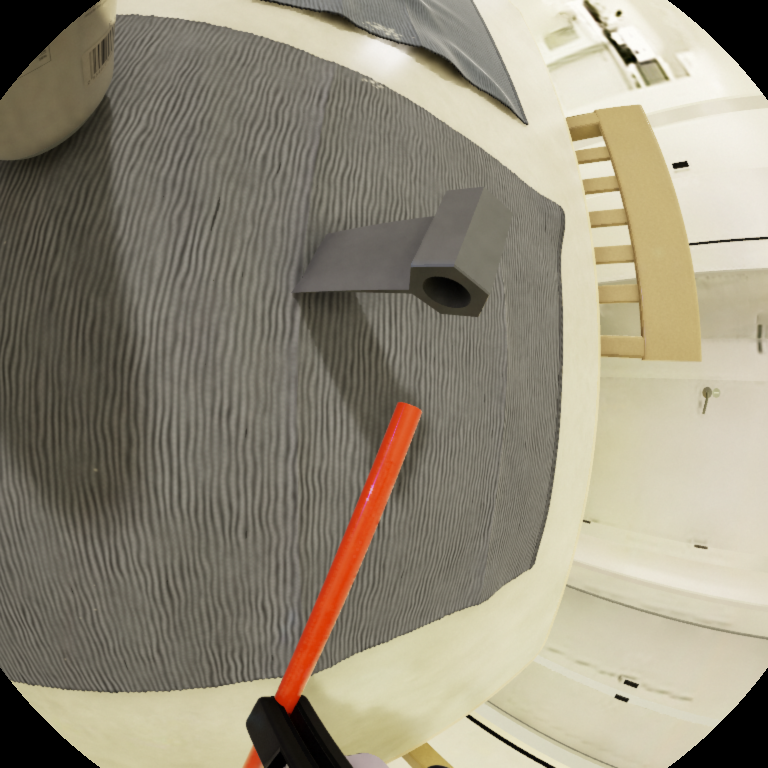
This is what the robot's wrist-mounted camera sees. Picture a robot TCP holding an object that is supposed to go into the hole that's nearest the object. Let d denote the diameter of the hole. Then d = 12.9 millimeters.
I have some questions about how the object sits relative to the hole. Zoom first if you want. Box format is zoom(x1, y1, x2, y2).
zoom(290, 230, 570, 510)
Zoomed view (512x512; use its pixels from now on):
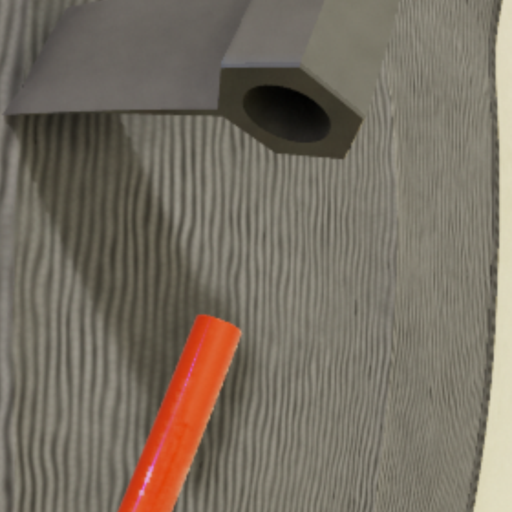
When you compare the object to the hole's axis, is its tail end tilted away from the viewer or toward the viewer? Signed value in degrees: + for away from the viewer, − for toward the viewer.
0
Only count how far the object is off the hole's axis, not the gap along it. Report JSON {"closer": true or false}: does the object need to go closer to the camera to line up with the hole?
{"closer": true}
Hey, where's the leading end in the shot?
(219, 324)
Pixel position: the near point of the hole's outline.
(294, 90)
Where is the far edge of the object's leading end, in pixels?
(217, 328)
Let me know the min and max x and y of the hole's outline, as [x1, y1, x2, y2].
[242, 85, 330, 142]
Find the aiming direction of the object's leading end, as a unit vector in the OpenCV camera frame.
[0.37, -0.90, 0.25]
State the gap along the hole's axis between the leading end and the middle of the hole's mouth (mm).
26.9 mm
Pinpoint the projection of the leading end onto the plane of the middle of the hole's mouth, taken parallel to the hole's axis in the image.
(277, 176)
